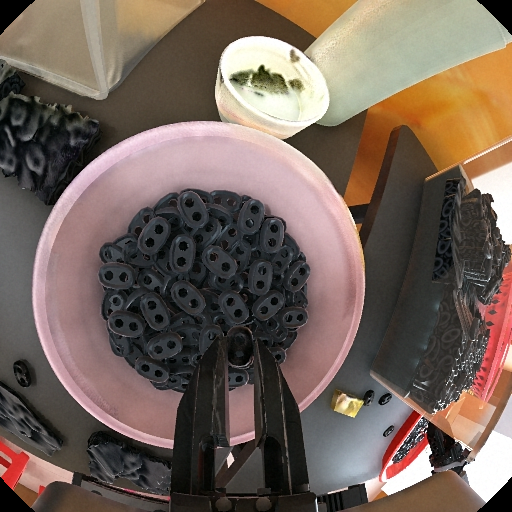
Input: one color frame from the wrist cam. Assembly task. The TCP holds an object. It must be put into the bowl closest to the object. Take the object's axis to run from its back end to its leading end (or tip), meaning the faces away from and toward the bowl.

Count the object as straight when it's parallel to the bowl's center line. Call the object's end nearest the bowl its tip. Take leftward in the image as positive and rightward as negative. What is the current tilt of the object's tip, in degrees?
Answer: -16°

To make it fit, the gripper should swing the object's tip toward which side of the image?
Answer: Left

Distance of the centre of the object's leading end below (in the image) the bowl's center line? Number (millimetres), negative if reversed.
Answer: 17.9

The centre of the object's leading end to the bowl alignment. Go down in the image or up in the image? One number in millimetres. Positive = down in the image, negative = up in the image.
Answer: -17.9
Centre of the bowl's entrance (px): (220, 310)
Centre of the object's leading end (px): (239, 344)
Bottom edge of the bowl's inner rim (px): (228, 435)
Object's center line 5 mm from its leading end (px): (239, 348)
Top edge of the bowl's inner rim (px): (221, 133)
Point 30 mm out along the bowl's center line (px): (237, 332)
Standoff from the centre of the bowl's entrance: 4.4 mm
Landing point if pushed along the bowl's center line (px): (236, 340)
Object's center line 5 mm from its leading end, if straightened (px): (242, 348)
